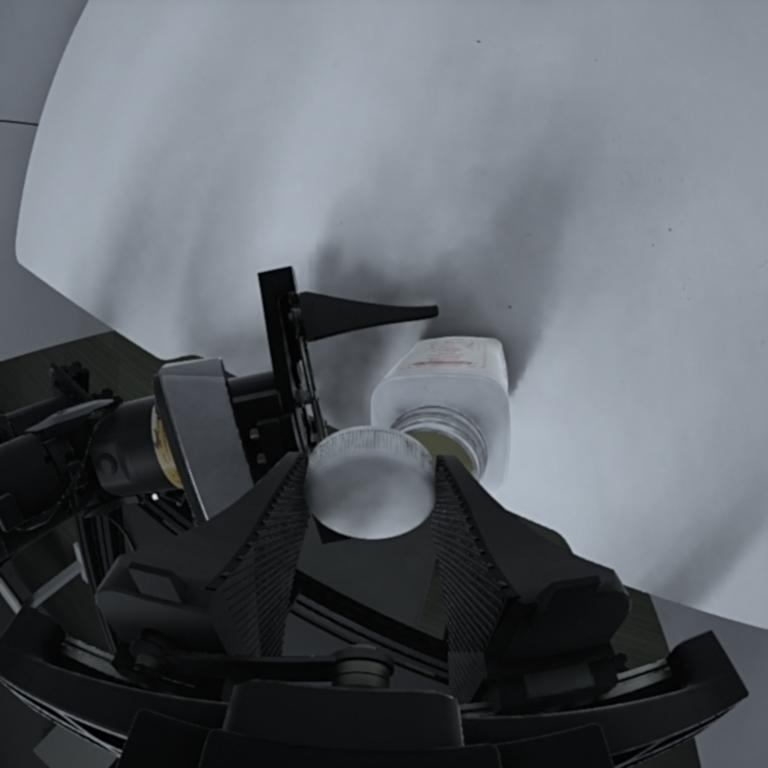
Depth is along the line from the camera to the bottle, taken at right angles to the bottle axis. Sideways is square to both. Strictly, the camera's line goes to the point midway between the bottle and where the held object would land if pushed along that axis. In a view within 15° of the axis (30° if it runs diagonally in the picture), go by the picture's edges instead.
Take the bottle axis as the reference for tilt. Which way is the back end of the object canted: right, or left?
It's canted right.

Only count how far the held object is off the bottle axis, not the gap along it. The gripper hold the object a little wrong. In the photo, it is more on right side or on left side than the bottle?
Left side

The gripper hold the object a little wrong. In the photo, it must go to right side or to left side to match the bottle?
Right side

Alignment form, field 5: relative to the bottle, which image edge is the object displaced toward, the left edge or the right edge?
Left edge

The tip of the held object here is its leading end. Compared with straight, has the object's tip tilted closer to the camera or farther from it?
Closer to the camera.

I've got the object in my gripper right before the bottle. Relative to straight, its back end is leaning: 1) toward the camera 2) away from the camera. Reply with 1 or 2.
2
